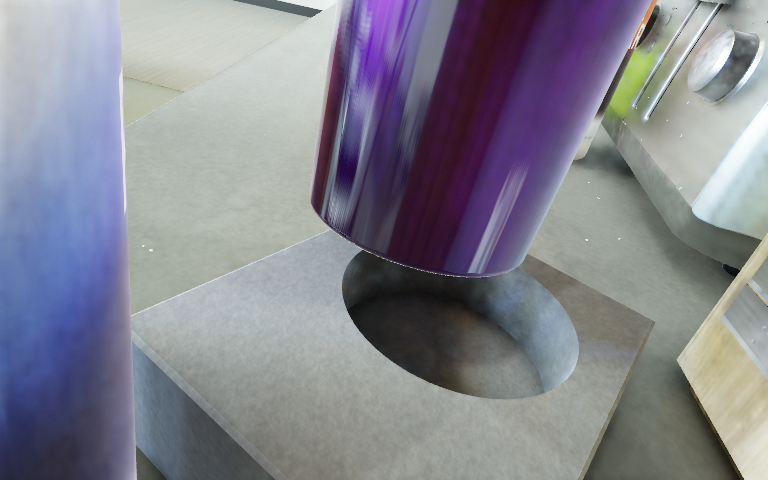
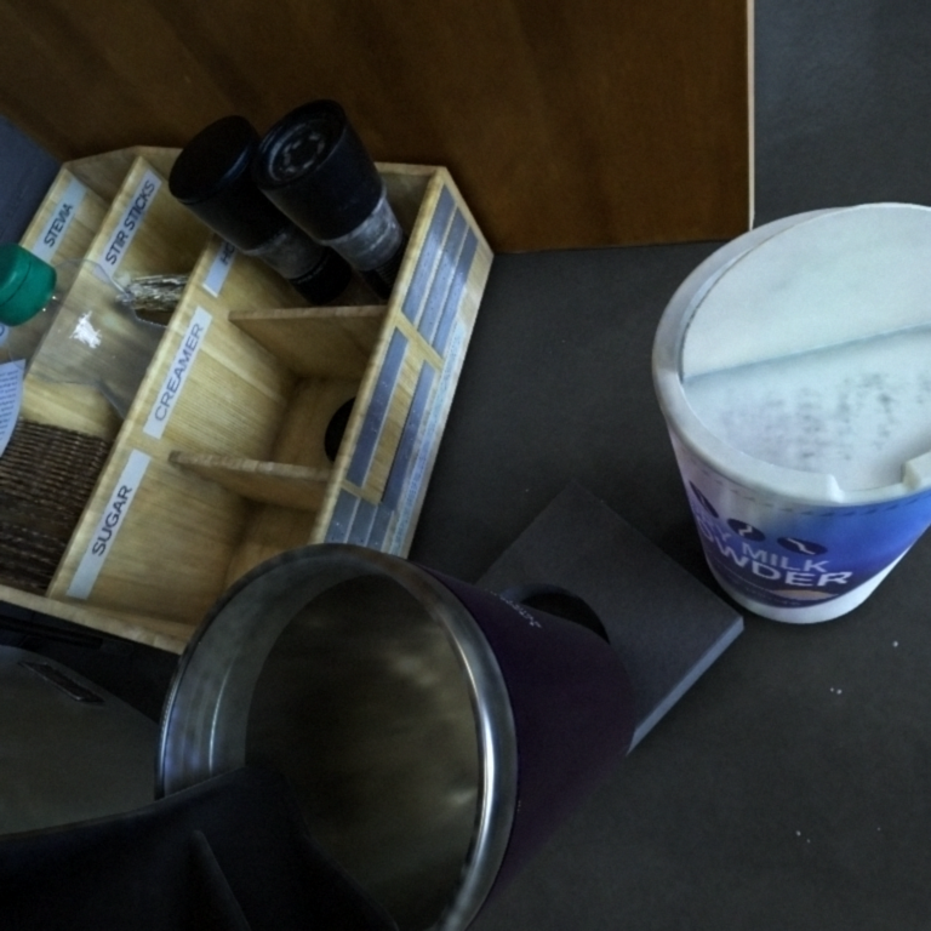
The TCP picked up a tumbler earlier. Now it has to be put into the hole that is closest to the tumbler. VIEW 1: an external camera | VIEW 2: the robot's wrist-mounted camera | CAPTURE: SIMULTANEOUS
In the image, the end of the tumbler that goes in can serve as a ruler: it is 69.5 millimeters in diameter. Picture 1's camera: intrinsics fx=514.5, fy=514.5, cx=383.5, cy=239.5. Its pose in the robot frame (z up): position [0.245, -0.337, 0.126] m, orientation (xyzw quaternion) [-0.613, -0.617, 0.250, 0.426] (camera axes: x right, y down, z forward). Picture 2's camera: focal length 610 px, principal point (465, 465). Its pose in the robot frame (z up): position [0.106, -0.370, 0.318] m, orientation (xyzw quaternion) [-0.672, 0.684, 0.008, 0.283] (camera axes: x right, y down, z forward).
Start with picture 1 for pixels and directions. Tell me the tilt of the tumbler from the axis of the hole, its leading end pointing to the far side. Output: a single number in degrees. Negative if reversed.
-6
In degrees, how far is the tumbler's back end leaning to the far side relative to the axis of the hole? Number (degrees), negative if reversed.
6
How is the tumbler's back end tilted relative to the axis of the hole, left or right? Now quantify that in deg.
0°
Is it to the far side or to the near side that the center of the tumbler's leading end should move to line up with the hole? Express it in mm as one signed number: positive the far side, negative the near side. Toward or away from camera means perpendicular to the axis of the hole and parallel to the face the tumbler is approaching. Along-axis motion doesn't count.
-11.1
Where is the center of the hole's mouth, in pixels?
(460, 302)
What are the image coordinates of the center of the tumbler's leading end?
(416, 220)
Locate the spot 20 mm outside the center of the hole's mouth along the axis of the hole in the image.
(481, 247)
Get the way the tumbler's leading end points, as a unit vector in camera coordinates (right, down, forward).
[-0.25, 0.87, 0.41]
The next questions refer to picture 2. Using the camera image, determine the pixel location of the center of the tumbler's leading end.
(555, 702)
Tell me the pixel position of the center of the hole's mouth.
(534, 660)
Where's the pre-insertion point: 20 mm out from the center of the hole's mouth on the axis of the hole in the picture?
(520, 655)
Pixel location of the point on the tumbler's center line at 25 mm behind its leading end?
(534, 706)
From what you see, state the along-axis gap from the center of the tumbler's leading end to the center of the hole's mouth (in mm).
15.7
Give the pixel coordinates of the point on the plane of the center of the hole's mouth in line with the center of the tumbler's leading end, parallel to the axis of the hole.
(565, 704)
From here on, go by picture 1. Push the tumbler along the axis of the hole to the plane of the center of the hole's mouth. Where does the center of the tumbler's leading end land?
(404, 262)
